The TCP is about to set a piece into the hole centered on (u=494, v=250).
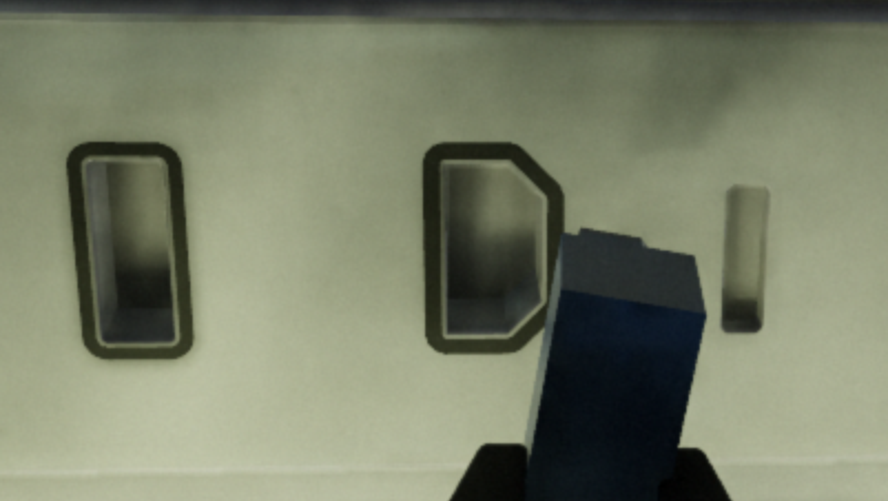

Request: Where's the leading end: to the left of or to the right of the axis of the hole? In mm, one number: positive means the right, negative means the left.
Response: 9.8
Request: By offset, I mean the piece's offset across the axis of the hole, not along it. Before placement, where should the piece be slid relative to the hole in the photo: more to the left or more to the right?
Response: It should be slid more to the left.
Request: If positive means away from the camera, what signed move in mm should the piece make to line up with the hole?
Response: -2.0 mm
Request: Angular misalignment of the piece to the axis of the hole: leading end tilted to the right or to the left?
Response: right
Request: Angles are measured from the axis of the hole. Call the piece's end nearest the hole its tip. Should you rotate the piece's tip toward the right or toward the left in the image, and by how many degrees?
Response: Toward the left, 4.0°
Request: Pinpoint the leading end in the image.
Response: (605,316)
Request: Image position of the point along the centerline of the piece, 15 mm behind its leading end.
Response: (608,371)
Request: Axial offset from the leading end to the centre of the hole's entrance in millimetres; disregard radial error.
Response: 20.7 mm
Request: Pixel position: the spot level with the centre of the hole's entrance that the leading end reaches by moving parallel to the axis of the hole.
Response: (588,251)
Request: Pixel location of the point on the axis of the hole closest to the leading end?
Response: (501,315)
